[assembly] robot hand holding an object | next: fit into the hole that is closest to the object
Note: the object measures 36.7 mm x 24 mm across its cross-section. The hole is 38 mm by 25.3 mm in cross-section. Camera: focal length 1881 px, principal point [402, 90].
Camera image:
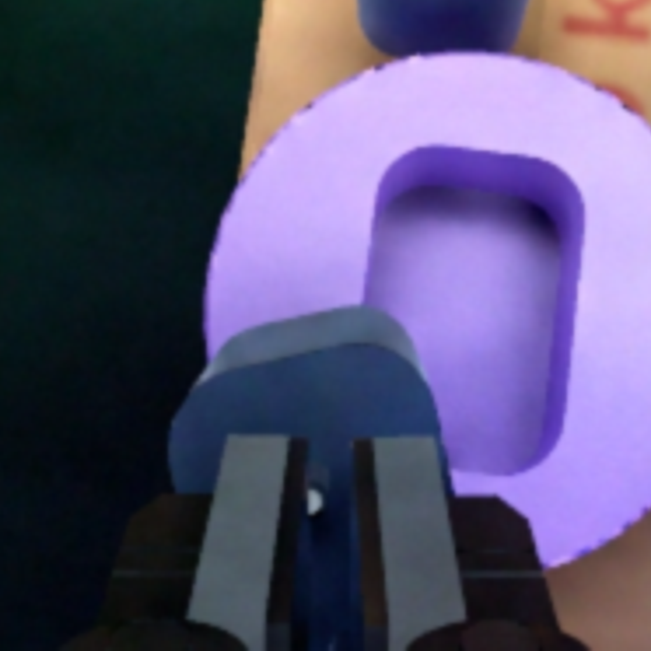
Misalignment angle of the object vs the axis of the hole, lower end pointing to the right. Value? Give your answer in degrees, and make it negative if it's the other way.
-1
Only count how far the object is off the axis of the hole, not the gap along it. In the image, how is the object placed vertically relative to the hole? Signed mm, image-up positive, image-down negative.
-19.4 mm
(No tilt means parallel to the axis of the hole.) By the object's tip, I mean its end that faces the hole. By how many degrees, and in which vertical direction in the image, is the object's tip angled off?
10° up
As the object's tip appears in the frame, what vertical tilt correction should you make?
Tip tilted down
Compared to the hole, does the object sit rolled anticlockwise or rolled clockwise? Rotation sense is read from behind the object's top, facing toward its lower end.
anticlockwise
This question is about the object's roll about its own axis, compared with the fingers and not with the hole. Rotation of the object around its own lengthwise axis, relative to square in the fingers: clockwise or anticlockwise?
anticlockwise
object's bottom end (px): [334, 473]
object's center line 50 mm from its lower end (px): [330, 568]
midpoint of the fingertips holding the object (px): [330, 582]
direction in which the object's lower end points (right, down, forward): [-0.03, 0.04, 1.00]
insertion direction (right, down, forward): [-0.01, 0.21, 0.98]
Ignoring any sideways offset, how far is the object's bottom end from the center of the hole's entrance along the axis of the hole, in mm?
Can't tell exactly from nearly end-on: roughly 1 to 24 mm. A look from the side would help.
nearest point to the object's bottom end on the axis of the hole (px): [471, 302]
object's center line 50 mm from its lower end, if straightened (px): [321, 468]
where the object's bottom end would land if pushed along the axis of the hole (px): [335, 474]
